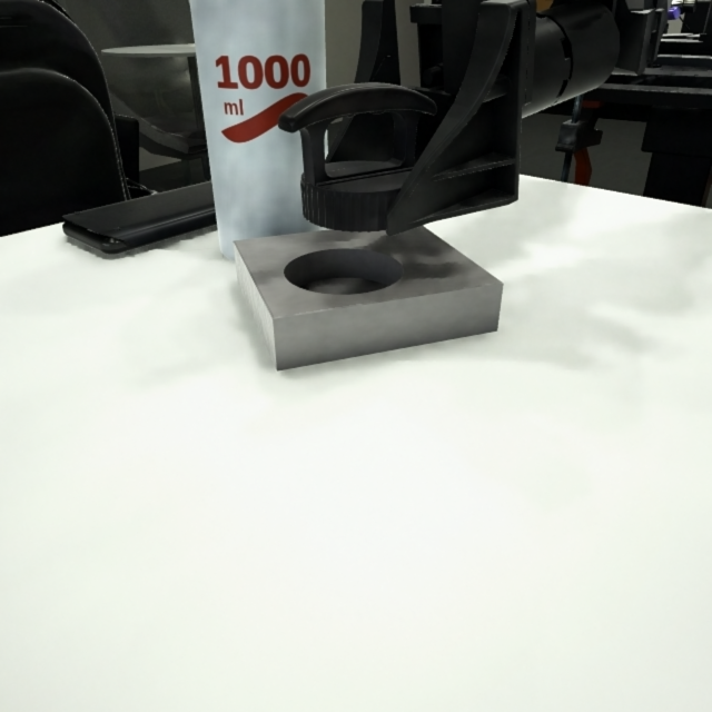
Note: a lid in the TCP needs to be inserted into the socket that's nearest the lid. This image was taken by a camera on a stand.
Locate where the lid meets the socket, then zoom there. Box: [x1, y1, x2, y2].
[210, 40, 500, 330]
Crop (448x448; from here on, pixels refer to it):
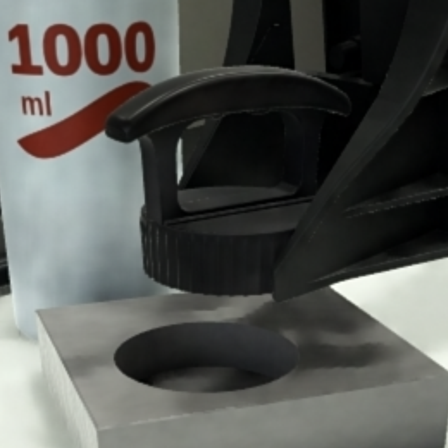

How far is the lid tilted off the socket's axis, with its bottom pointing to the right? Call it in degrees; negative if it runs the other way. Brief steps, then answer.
Bottom at (233, 266)
50 mm back along its center line: (233, 128)
If it were straight, that would be at (233, 127)
The difference has a component of 0.6 px to the right
At about 2.84 px/mm, that's 0.6 / 2.84 = 0.2 mm
Its rear end leans asin(0.2 / 50) = 0° that way
So: 0
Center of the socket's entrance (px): (206, 354)
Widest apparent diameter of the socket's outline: 186 px
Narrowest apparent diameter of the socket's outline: 71 px
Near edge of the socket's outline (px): (205, 392)
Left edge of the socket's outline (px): (114, 354)
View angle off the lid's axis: 72°
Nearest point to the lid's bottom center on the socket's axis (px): (205, 268)
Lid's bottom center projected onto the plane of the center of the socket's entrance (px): (233, 352)
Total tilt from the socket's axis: 1°
